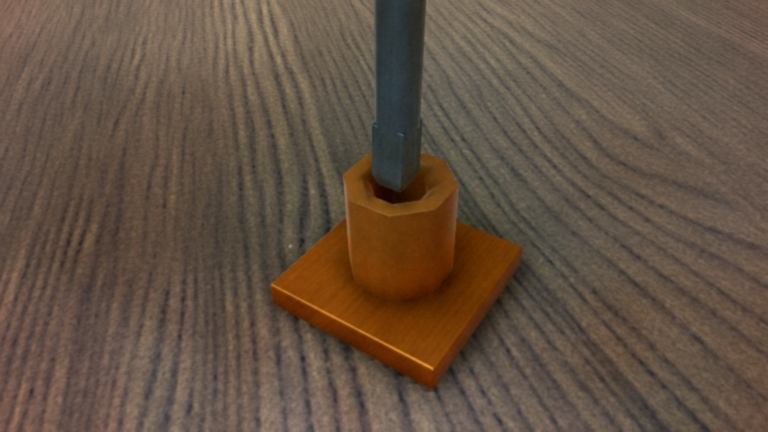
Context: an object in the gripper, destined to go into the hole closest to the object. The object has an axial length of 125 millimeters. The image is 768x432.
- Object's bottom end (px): (396, 182)
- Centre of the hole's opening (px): (399, 179)
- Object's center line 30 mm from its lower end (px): (398, 59)
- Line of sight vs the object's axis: 53.5°
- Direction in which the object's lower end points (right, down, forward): [0.00, 0.77, 0.64]
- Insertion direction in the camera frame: [0.02, 0.77, 0.63]
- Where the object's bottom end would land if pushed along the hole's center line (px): (396, 193)
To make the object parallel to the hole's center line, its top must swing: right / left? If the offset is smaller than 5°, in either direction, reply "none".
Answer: none
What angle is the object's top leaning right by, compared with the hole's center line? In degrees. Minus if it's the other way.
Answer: 1.2
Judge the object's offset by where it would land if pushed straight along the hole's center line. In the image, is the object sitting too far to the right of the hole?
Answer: No
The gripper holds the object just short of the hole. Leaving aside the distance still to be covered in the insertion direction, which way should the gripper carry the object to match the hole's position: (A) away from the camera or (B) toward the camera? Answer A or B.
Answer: A
